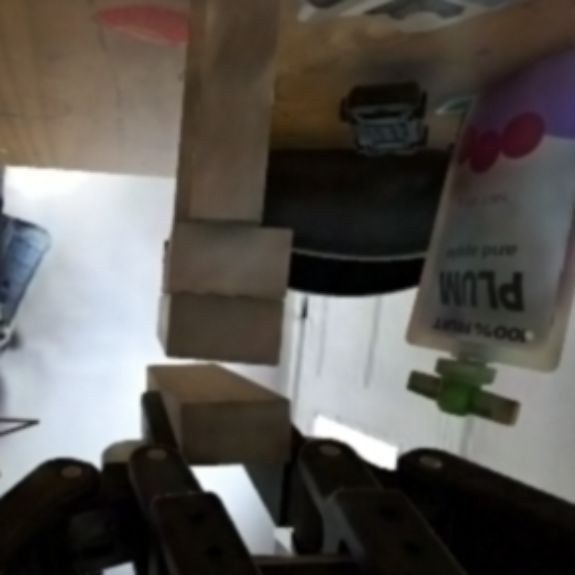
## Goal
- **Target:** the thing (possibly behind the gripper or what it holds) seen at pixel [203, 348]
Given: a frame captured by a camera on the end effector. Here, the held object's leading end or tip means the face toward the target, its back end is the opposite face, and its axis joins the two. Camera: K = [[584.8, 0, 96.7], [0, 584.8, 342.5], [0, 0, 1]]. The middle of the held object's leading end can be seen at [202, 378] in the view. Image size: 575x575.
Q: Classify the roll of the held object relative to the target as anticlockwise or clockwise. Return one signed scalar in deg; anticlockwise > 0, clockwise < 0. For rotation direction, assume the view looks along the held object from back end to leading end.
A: -5
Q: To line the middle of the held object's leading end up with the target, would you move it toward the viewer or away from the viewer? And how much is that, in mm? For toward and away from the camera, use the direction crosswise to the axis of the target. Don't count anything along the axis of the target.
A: Can't tell exactly from this view: somewhere between 15 mm toward and 15 mm away. A closer look or another angle would help.
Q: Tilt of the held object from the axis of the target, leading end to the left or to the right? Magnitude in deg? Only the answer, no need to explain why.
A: Left, 6°
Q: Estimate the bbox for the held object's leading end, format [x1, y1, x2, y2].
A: [145, 362, 291, 402]
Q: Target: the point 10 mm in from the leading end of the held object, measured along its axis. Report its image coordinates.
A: [203, 412]
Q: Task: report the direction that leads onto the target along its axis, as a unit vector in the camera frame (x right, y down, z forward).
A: [0.07, -0.99, -0.08]
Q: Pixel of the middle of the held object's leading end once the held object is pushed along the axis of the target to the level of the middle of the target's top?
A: [204, 348]
